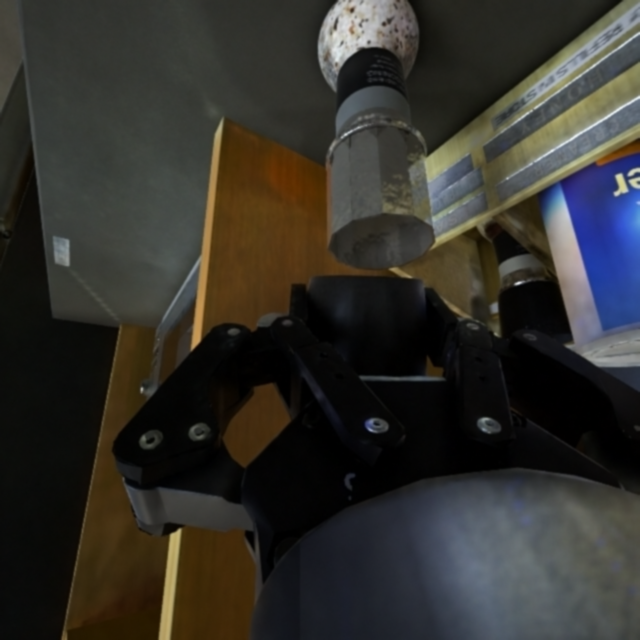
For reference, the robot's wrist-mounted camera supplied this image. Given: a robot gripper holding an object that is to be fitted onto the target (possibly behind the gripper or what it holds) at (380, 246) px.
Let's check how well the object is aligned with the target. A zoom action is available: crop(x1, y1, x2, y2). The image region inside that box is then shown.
crop(220, 170, 520, 470)
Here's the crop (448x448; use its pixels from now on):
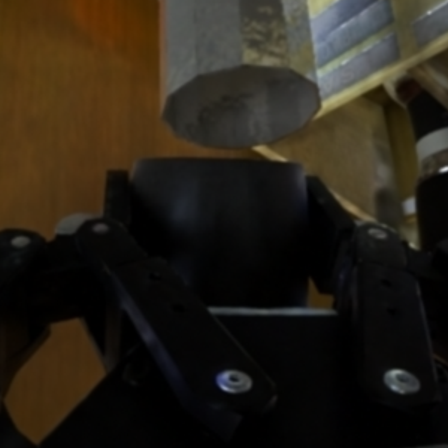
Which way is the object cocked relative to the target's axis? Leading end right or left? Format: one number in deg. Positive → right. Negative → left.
6
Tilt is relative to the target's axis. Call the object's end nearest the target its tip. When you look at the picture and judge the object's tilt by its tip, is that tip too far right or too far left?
The tip is too far right.
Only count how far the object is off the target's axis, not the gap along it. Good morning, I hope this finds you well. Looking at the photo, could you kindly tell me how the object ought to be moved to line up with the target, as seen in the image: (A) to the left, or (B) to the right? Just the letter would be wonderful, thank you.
B
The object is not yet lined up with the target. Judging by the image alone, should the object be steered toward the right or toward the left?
Toward the right
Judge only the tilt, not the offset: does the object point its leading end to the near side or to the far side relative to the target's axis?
Near side
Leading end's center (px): [217, 161]
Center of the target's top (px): [240, 113]
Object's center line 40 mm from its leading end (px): [212, 289]
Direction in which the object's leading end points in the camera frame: [0.03, -1.00, -0.08]
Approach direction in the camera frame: [-0.01, -0.94, 0.33]
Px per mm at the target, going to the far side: 1.6
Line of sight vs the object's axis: 88°
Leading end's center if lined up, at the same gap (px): [244, 160]
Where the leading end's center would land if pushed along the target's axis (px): [214, 114]
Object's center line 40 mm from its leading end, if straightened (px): [225, 290]
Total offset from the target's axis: 8 mm
